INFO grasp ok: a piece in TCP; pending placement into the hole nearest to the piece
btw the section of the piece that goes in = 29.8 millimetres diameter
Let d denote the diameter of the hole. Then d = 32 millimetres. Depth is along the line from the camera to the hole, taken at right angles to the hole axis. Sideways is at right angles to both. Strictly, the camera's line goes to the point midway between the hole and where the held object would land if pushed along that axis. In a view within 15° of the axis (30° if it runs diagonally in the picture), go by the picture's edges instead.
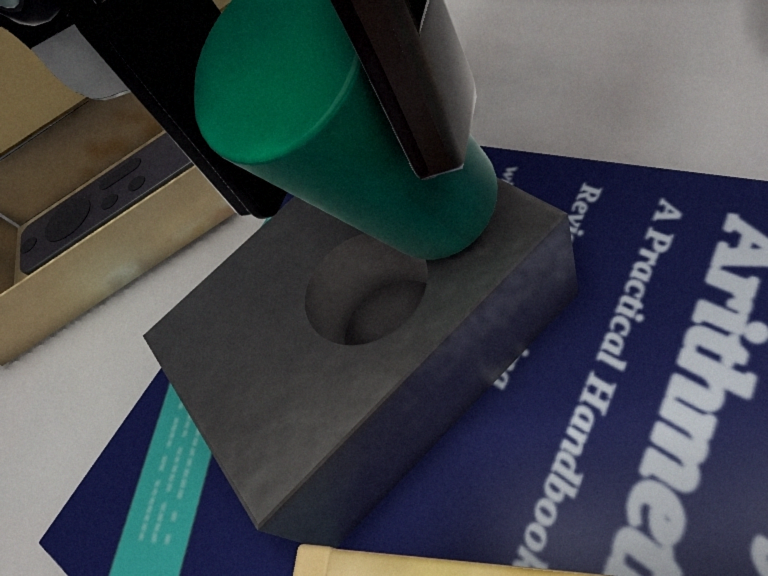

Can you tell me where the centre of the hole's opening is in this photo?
(364, 284)

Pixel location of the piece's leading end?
(435, 198)

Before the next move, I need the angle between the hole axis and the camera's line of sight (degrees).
40 degrees

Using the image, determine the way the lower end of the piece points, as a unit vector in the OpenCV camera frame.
[0.46, 0.17, 0.87]

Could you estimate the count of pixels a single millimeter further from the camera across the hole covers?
3.2

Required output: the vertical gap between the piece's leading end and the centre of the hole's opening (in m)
0.0070 m

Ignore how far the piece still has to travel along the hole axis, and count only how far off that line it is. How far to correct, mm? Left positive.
25.0 mm

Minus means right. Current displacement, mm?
-25.0 mm

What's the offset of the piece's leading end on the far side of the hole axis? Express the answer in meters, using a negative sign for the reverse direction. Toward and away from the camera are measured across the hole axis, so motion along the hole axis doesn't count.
0.0060

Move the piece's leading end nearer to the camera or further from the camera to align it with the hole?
Nearer

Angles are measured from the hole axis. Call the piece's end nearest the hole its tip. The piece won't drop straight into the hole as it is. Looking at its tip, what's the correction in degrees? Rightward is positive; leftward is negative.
-15°

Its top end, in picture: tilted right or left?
left

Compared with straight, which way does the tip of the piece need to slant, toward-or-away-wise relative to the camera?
Toward the camera

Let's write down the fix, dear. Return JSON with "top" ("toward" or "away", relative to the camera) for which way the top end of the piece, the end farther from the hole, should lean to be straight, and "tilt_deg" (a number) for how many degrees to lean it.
{"top": "away", "tilt_deg": 15}
